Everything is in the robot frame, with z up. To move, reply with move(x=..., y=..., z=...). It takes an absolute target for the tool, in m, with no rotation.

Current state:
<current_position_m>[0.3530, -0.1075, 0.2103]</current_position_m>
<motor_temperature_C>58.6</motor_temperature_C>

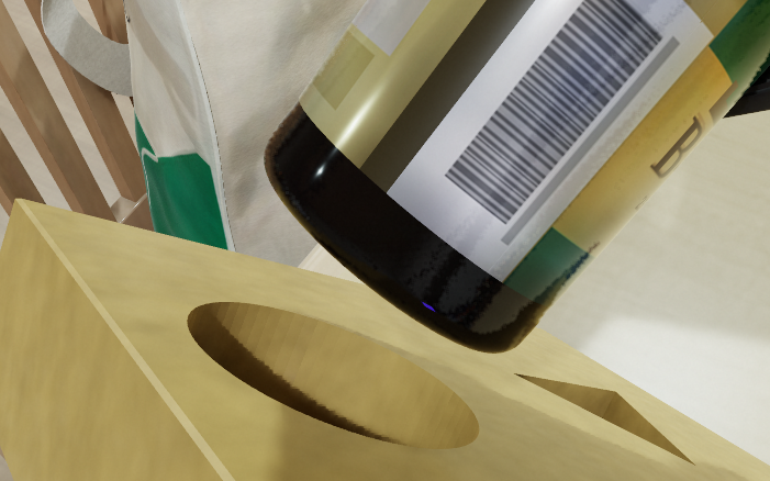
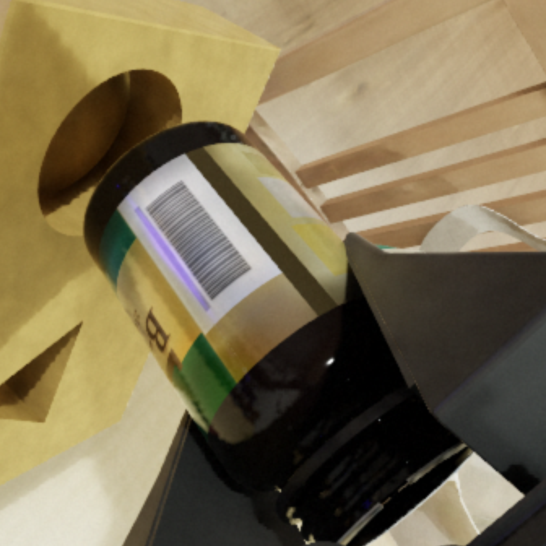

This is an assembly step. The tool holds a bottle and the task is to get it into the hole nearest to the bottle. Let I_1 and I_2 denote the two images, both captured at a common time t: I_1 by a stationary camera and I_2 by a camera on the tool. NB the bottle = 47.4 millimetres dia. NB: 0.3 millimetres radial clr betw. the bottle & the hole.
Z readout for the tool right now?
0.2103
